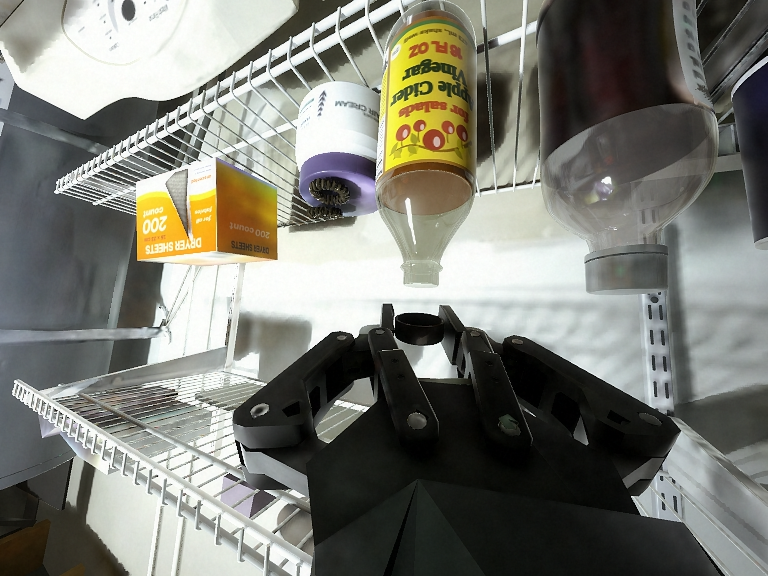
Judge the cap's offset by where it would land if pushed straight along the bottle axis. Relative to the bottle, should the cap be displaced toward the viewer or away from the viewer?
Away from the viewer

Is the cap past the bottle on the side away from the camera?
No

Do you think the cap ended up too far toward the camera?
Yes

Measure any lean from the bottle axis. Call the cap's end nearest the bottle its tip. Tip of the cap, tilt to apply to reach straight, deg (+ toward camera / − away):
-17°

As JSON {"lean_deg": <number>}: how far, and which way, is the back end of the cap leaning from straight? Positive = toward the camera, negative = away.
{"lean_deg": -17}

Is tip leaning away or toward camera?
toward
